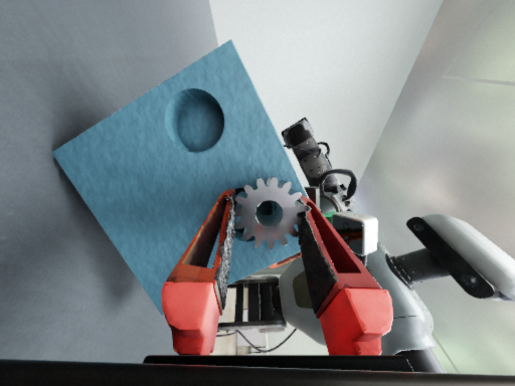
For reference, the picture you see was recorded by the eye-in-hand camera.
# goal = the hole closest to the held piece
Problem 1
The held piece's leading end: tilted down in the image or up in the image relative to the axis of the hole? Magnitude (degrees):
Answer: 1 deg down
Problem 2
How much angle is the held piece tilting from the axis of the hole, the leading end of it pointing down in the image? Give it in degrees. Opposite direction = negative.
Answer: 1
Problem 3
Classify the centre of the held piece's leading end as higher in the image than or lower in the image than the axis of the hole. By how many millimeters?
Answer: 8.8 mm higher
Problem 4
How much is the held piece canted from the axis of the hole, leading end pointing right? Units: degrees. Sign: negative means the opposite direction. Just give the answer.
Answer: -2
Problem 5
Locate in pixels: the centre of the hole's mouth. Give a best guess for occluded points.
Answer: (245, 215)
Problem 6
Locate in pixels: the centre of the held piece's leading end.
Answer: (266, 205)
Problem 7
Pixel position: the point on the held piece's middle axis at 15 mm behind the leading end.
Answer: (267, 209)
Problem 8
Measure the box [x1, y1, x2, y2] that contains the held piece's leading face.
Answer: [237, 176, 295, 233]
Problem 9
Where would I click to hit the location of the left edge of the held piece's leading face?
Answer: (237, 205)
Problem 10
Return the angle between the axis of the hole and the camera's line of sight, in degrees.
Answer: 18
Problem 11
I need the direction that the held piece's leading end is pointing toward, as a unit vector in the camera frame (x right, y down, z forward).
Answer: [-0.01, -0.11, 0.99]
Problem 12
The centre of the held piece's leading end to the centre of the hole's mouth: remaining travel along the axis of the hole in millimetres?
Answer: Unclear from this far: roughly 0 to 12 mm. A closer look would settle it.
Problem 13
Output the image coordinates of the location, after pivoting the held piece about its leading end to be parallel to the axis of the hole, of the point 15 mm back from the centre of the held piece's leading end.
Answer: (267, 210)
